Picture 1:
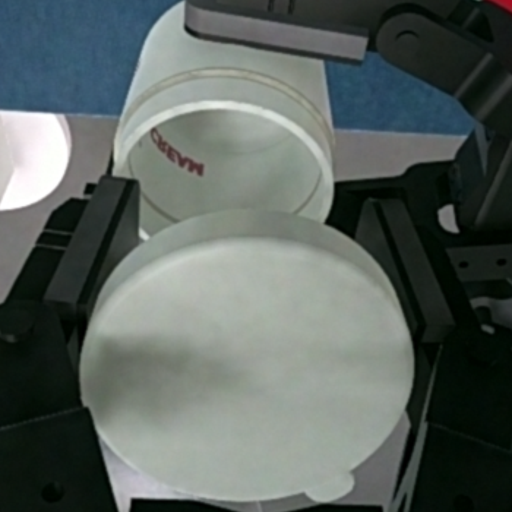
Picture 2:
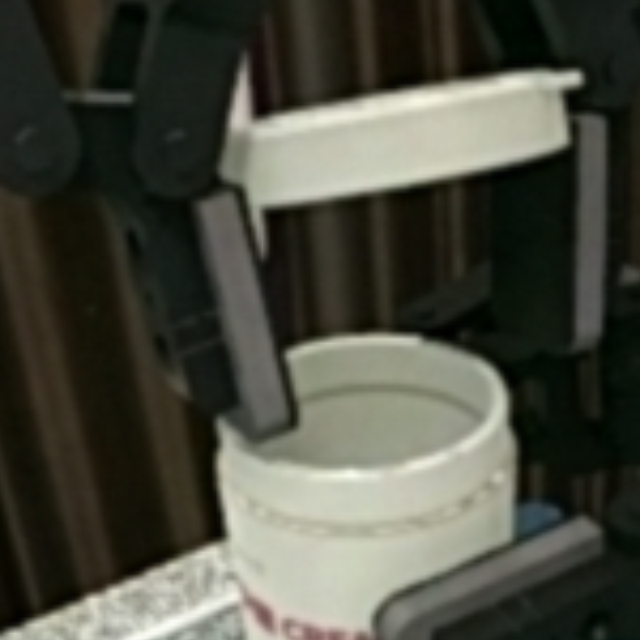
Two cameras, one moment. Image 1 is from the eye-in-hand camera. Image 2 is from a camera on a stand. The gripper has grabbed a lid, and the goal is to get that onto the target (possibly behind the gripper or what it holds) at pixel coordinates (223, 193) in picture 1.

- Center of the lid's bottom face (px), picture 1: (249, 345)
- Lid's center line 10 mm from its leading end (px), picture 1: (249, 385)
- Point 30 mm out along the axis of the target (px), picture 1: (214, 306)
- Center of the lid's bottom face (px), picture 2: (387, 171)
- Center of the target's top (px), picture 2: (361, 398)
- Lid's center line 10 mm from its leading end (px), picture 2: (374, 104)
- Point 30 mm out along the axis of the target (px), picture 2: (345, 217)
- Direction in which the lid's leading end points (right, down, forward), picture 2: [0.22, 0.93, 0.31]
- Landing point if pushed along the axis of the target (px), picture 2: (404, 392)
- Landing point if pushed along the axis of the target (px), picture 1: (253, 205)
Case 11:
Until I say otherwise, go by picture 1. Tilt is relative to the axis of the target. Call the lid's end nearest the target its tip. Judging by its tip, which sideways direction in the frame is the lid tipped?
Left
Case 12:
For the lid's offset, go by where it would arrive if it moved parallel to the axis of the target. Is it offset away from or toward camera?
Away
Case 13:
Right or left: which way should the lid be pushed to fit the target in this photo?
It should be pushed to the left.
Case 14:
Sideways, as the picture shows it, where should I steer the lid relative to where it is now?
Further left
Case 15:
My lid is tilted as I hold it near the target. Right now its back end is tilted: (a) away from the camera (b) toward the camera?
b
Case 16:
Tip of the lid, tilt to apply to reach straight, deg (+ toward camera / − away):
15°
